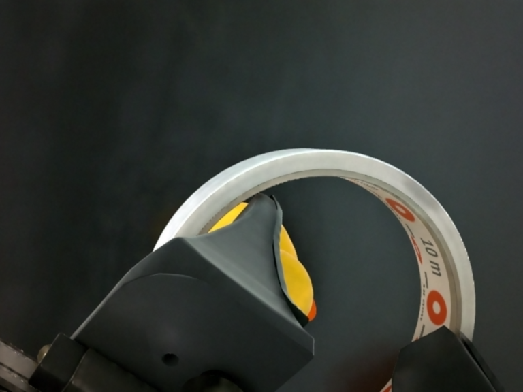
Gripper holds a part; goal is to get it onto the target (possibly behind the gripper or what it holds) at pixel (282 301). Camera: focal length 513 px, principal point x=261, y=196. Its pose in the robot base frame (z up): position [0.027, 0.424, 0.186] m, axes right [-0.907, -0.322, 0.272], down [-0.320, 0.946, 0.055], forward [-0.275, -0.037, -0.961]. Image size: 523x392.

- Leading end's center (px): x=300, y=305
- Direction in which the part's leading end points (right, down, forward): [-0.23, -0.11, 0.97]
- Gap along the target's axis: 6.2 mm
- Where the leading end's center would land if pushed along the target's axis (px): x=293, y=300
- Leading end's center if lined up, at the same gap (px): x=289, y=307

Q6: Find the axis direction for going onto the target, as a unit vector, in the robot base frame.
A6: [0.00, 0.00, -1.00]

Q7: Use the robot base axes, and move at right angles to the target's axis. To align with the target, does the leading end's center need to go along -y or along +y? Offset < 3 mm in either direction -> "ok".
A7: ok

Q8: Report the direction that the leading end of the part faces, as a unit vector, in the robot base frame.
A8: [-0.02, -0.06, -1.00]

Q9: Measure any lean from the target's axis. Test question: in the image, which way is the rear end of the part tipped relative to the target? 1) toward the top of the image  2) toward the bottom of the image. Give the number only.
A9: 2

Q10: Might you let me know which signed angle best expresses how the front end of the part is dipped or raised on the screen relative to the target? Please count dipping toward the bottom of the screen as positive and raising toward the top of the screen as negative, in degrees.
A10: -3°

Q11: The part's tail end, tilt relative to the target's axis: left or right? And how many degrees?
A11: 2° left
